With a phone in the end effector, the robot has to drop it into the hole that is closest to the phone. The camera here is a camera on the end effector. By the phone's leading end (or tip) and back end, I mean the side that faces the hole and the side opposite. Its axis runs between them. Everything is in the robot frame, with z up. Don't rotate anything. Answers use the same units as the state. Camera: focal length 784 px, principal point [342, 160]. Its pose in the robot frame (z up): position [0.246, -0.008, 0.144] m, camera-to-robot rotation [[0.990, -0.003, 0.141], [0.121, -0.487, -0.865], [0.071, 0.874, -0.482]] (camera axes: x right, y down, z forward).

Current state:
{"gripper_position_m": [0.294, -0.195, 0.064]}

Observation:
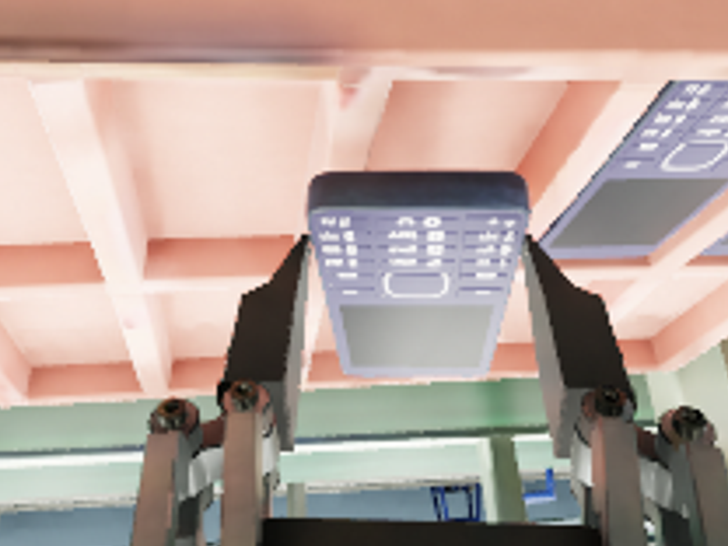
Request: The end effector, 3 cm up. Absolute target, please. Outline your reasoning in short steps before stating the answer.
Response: Now at [0.294, -0.195, 0.064]
Move by [0.000, 0.000, 0.030]
x: 0.294 + 0.000 = 0.294
y: -0.195 + 0.000 = -0.195
z: 0.064 + 0.030 = 0.094
So: [0.294, -0.195, 0.094]
